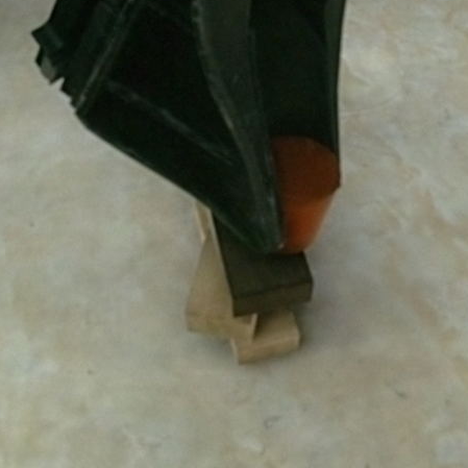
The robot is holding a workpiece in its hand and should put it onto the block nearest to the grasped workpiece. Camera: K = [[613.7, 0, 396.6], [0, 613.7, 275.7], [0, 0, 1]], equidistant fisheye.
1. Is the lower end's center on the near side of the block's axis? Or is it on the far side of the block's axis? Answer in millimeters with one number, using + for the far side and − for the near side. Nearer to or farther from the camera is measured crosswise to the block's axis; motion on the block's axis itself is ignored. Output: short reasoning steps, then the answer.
Lower end at [280, 221], block at [253, 222]
Gap along the axis ≈ 4.1 mm
Pushed straight on, it lands at [280, 227]
Its miss has a component of 4.6 px to the near side
Scale that way ≈ 2.16 px/mm
Offset = 4.6 / 2.16 = 2.1 mm
So: -2.1
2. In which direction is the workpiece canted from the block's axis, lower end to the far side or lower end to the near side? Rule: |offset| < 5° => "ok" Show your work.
Lower end at [280, 221]
20 mm back along its center line: [292, 184]
If it were straight, that would be at [283, 185]
The difference has a component of 1.6 px to the far side
At about 2.23 px/mm, that's 1.6 / 2.23 = 0.7 mm
Its tail end leans asin(0.7 / 20) = 2° that way, so its lower end points to the near side
So: ok
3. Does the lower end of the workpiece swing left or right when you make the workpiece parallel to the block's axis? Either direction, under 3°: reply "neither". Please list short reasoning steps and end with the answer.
Lower end at [280, 221]
20 mm back along its center line: [292, 184]
If it were straight, that would be at [283, 185]
The difference has a component of 9.2 px right
At about 2.94 px/mm, that's 9.2 / 2.94 = 3.1 mm
Its tail end leans asin(3.1 / 20) = 9° that way, so its lower end points left
So: Right
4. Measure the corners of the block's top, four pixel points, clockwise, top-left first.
[200, 169], [274, 157], [315, 282], [231, 299]
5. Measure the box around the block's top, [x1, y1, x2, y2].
[200, 157, 315, 299]
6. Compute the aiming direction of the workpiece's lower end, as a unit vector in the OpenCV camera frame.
[-0.34, 0.55, 0.76]
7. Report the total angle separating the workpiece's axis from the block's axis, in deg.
9°
